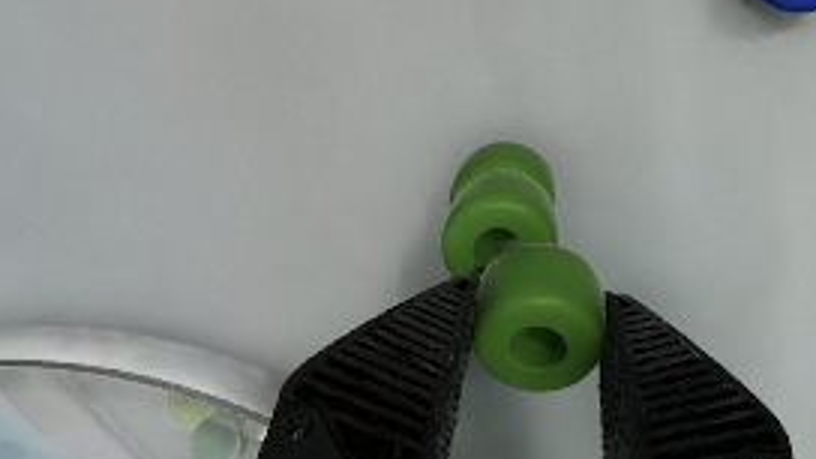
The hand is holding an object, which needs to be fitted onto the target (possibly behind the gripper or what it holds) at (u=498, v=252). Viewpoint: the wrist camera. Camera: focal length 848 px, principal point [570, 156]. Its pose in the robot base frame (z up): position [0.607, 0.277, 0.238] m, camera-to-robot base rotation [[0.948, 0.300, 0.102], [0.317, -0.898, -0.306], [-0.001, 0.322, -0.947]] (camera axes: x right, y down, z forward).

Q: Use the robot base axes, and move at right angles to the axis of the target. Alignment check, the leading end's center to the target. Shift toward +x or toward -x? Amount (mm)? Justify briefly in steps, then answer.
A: Move to the right ≈ -10.7 mm, along [0.98, 0.19, 0.00]
Move away from the viewer ≈ -1.4 mm, along [0.19, -0.98, 0.00]
x: -10.7 × 0.98 + -1.4 × 0.19 = -10.8 mm
So: 10.8 mm -x
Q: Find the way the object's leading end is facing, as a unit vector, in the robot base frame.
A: [-0.06, 0.21, -0.98]
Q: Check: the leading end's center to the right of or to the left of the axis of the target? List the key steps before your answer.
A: Leading end at [541, 287], target at [498, 252]
Gap along the axis ≈ 12.4 mm
Pushed straight on, it lands at [542, 262]
Its miss has a component of 45.8 px to the right
Scale that way ≈ 4.27 px/mm
Offset = 45.8 / 4.27 = 10.7 mm
So: right
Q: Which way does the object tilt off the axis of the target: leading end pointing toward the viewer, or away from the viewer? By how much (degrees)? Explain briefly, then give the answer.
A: If it were straight, the object would be seen about 28° from end-on
It's seen about 40° from end-on
Its rear end leans 40 - 28 = 12° away from the viewer, so its leading end points toward the viewer
So: 12° toward
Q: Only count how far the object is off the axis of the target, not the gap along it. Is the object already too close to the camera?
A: No
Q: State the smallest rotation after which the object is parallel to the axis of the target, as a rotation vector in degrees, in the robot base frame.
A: [-12, -4, 0]
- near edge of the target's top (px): [504, 200]
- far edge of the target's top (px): [492, 301]
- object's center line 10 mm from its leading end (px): [539, 318]
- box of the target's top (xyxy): [442, 200, 553, 301]
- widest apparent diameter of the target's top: 110 px
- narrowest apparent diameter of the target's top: 99 px
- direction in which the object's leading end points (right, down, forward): [0.01, -0.52, 0.85]
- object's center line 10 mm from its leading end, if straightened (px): [539, 310]
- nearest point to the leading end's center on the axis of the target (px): [493, 276]
